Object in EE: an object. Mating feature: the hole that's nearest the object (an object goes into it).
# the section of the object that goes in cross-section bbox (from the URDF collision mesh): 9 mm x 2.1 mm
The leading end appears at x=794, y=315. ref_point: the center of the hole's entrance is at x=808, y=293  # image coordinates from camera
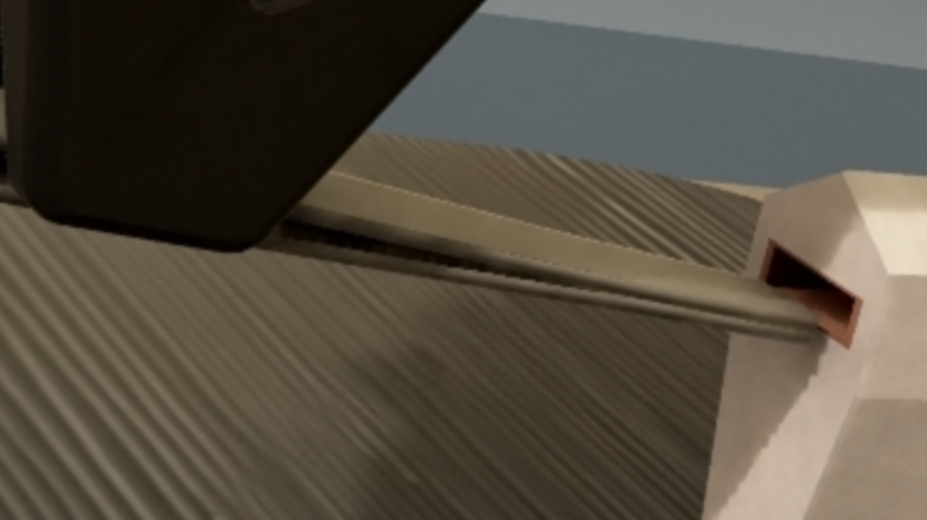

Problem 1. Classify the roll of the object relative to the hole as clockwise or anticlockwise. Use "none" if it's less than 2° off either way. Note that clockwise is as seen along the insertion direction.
none

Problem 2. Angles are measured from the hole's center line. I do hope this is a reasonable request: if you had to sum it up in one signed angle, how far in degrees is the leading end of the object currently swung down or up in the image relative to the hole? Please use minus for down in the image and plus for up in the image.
-7°

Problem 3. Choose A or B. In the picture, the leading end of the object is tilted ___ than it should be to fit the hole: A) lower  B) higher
A

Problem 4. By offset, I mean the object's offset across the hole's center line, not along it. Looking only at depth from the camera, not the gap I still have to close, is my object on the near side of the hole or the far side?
It's on the far side.

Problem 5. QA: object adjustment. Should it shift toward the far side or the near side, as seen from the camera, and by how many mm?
Near side, 0.6 mm

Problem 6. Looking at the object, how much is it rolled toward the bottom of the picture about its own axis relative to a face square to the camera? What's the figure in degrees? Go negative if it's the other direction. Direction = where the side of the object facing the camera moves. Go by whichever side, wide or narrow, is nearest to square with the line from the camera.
15

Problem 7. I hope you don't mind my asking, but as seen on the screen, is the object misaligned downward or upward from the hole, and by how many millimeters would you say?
Downward, 1.6 mm

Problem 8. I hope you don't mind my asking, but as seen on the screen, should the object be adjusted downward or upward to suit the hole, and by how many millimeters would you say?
Upward, 1.6 mm

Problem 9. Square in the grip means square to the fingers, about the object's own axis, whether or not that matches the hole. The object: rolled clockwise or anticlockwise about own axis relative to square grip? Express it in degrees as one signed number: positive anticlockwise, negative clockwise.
0

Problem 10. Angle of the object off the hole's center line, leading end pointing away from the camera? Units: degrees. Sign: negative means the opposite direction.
8

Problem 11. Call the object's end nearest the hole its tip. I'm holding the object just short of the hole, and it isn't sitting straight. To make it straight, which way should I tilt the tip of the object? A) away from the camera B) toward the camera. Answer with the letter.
B

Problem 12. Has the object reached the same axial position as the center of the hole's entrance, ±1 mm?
Yes
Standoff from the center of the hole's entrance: 0.6 mm
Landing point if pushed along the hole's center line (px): x=802, y=315
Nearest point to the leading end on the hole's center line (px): x=801, y=292
